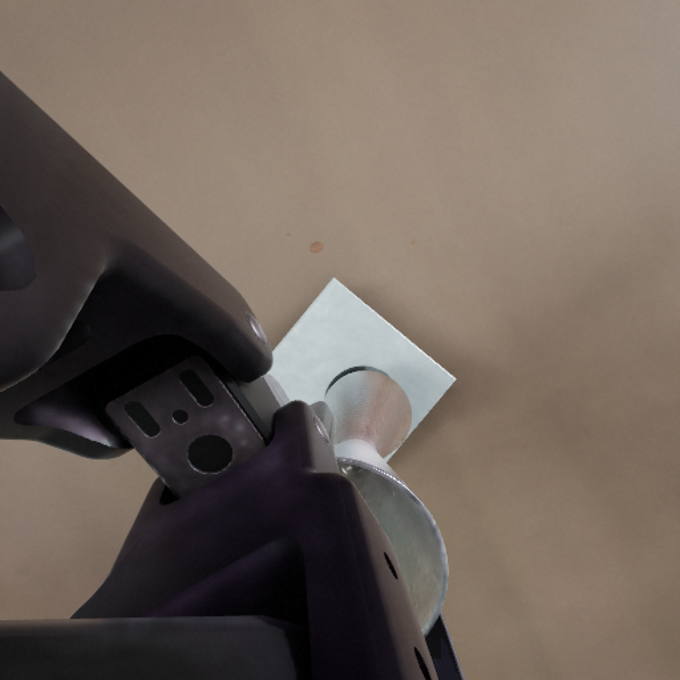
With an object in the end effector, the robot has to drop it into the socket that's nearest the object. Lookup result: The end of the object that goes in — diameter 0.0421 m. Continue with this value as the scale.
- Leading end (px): (366, 414)
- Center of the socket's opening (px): (362, 405)
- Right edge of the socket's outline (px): (402, 405)
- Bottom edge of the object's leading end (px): (366, 458)
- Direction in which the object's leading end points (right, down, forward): [0.12, -0.10, 0.99]
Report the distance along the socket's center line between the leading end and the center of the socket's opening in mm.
Unclear from nearly end-on: probably 21 to 47 mm. A side view would settle it.
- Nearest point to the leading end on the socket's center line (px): (366, 418)
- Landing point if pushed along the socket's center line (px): (362, 402)
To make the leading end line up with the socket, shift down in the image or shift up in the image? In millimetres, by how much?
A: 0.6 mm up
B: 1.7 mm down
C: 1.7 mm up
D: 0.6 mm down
B
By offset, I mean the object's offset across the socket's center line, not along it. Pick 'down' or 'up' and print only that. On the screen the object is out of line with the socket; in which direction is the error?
up
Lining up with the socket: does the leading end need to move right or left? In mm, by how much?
Right, 0.2 mm
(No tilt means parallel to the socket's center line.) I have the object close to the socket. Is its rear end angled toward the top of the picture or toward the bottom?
Bottom
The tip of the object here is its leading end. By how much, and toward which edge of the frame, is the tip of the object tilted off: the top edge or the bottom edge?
4° toward the top edge
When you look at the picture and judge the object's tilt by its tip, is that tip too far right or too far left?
The tip is too far right.
